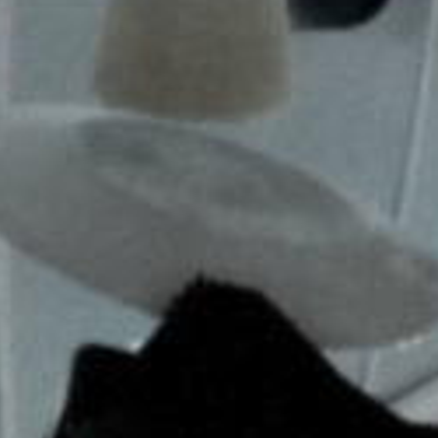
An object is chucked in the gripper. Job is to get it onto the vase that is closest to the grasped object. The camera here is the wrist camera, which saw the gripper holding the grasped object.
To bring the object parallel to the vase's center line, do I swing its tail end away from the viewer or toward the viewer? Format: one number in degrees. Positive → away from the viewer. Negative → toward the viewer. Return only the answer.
5

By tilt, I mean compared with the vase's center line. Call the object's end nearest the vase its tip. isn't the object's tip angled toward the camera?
no

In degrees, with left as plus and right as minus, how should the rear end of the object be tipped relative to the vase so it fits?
-13°

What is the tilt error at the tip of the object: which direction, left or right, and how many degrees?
Right, 13°

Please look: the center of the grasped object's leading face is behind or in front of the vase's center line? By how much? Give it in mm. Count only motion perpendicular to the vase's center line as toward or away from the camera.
Unclear from this view: probably between 10.0 mm in front and 6.0 mm behind. I'd look again from closer, or from another side.
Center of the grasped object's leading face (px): (216, 173)
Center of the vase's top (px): (190, 90)
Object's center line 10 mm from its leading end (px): (205, 203)
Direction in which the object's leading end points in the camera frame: [0.30, -0.95, -0.11]
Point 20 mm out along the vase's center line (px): (186, 156)
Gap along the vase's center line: 24.6 mm
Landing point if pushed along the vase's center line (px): (222, 92)
